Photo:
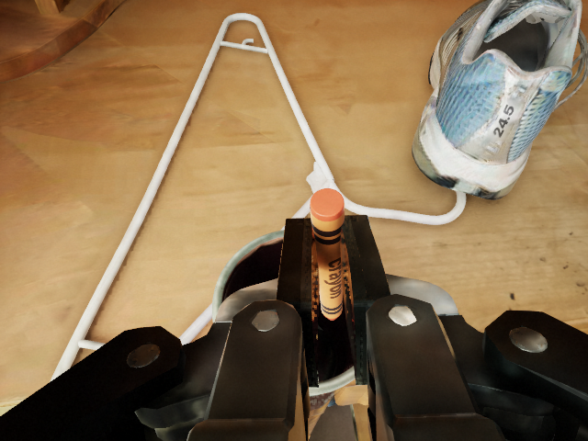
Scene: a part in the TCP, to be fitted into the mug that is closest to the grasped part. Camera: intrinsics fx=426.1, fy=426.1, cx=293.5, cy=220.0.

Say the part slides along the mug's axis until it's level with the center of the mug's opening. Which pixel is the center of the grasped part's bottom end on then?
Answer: [331, 317]
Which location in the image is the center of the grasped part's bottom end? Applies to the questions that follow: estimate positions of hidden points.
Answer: [332, 316]
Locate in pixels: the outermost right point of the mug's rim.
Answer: [380, 324]
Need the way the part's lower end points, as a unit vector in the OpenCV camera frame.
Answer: [0.09, 0.49, 0.87]
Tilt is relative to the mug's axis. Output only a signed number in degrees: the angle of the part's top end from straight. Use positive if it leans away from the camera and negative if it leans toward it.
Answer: -8
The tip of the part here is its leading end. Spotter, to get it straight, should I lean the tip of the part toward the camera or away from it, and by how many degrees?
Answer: Toward the camera, 8°
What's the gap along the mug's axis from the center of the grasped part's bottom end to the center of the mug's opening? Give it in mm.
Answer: 1.0 mm
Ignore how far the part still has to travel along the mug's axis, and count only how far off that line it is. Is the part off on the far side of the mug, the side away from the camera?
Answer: No
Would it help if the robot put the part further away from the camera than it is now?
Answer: Yes
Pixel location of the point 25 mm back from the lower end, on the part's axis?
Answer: [331, 296]
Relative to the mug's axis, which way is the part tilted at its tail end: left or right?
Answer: left
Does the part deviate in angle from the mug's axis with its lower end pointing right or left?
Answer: right
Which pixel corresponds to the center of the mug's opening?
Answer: [301, 300]
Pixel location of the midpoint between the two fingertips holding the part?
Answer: [328, 247]
